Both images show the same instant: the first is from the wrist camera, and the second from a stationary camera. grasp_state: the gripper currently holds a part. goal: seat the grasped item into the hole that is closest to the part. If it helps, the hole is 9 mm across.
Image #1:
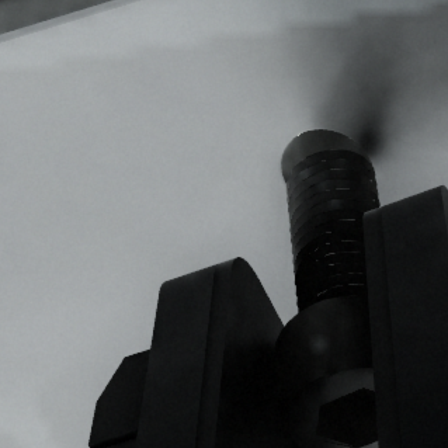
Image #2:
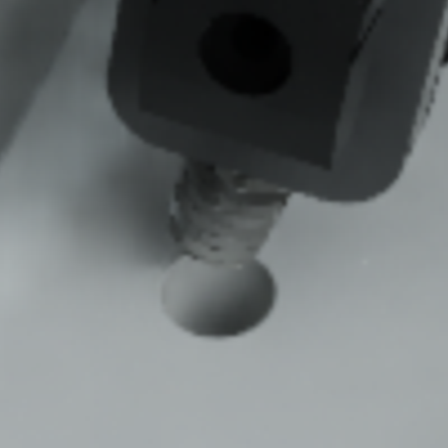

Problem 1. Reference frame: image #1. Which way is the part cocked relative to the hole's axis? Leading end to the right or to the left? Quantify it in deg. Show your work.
Leading end at (330, 179)
20 mm back along its center line: (350, 342)
If it were straight, that would be at (266, 302)
The difference has a component of 93.6 px to the right
At about 11.97 px/mm, that's 93.6 / 11.97 = 7.8 mm
Its rear end leans asin(7.8 / 20) = 23° that way, so its leading end points to the left
=> Left, 23°
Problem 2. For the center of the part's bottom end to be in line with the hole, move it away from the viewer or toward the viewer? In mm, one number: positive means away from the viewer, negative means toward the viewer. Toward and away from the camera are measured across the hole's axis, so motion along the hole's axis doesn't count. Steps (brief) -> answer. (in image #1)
Image #1: leading end at (330, 179), hole at (327, 172)
Image #2: leading end at (210, 233), hole at (217, 291)
Let g be the gap along the axis, d the offset away from image #1's camera, and s the offset to the right in image #1
s ≈ 0.6 mm
In image #1 it looks 0.5 mm out along the axis: 0.58 g + 0.82 d = 0.5
In image #2 it looks 4.7 mm out along the axis: 0.62 g - 0.72 d + 0.32 s = 4.7
Solving: g = 4.4 mm, d = -2.5 mm
=> 2.5
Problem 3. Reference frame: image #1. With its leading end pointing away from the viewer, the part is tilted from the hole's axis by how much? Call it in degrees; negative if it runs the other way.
-3
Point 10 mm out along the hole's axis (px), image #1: (297, 228)
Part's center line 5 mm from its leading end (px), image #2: (233, 189)
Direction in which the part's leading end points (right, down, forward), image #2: [-0.24, 0.64, 0.73]
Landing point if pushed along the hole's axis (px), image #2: (211, 267)
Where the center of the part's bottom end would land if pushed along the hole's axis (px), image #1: (342, 155)
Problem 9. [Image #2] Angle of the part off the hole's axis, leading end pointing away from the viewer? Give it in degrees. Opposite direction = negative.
-7
